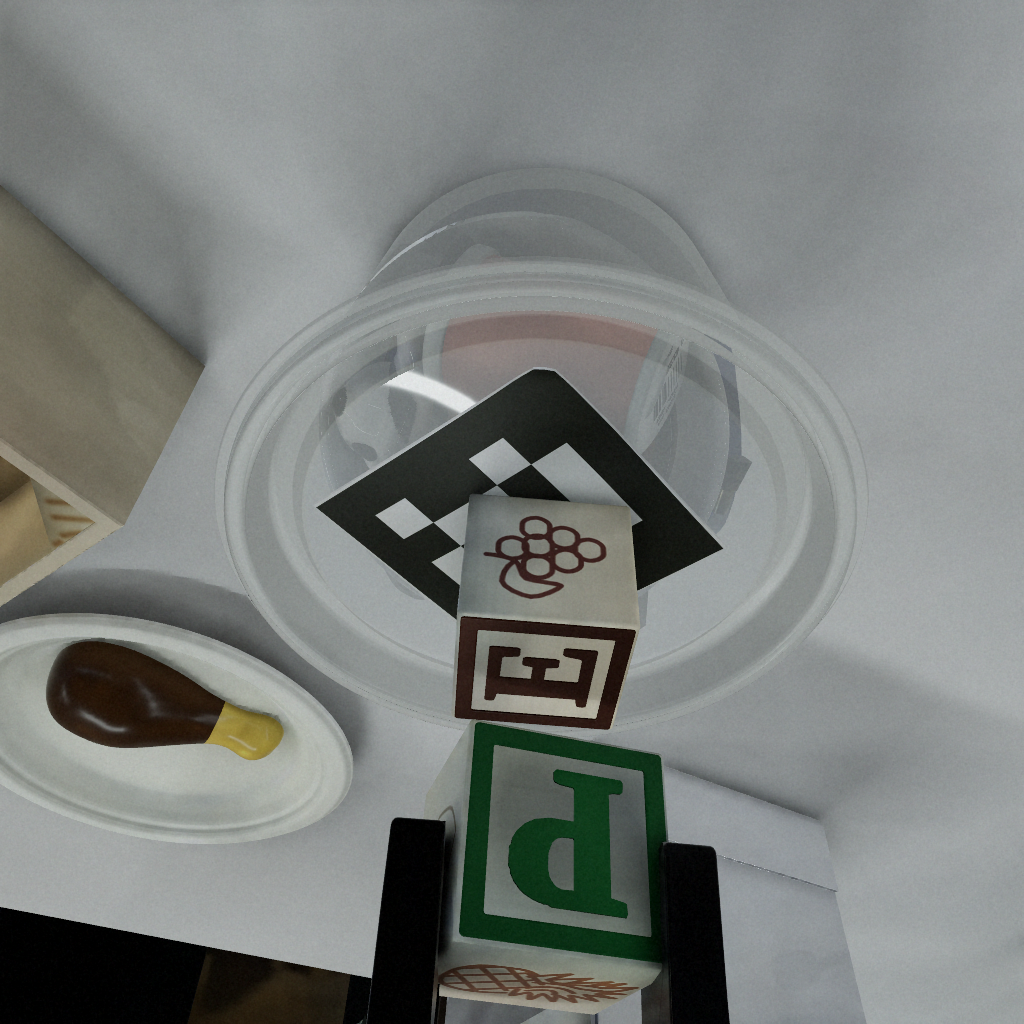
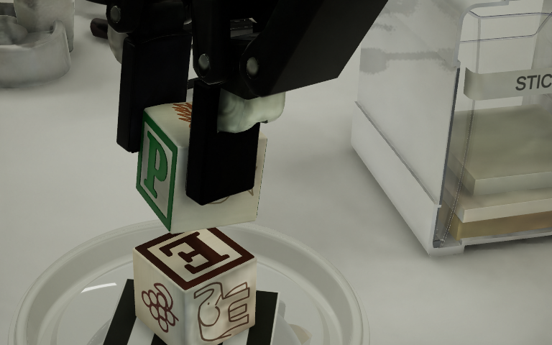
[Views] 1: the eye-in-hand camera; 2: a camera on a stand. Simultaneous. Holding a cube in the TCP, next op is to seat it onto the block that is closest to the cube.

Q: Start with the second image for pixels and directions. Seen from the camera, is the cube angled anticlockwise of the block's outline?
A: No
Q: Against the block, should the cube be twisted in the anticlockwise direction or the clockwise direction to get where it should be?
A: anticlockwise
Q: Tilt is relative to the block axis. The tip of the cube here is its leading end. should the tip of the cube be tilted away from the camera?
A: yes
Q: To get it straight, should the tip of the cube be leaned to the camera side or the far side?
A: Lean it 4° to the far side.
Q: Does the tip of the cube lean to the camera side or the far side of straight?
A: It leans to the camera side, by 4°.
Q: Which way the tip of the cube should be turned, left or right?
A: It should be turned to the right.
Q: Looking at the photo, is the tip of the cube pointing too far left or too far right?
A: It's pointing too far left.
